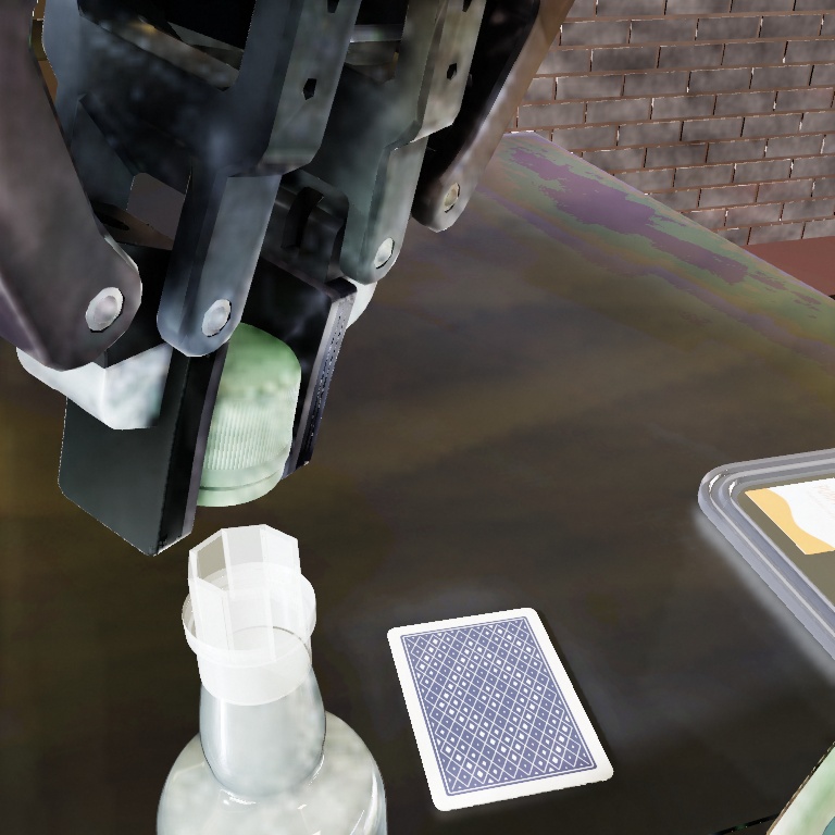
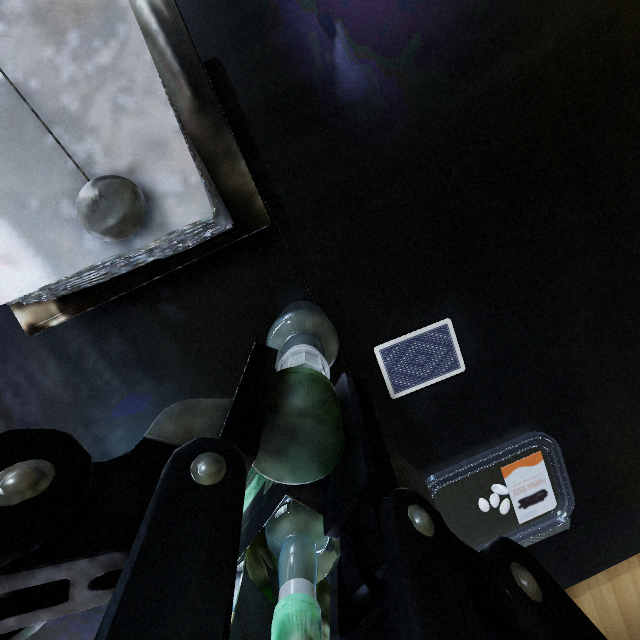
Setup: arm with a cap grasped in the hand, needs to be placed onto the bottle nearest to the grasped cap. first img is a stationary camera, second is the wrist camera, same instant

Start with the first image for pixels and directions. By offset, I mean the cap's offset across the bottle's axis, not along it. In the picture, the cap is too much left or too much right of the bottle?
Too much left
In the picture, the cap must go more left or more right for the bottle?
More right
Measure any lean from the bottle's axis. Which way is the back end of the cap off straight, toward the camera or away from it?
Toward the camera, by 6°.
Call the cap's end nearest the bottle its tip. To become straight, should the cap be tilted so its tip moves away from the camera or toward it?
It should be tilted so its tip moves toward the camera.
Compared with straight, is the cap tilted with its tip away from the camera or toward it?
It's tilted with its tip away from the camera.
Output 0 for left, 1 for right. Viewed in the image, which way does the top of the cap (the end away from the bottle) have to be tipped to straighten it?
0
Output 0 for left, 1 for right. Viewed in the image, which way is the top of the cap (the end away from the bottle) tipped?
1
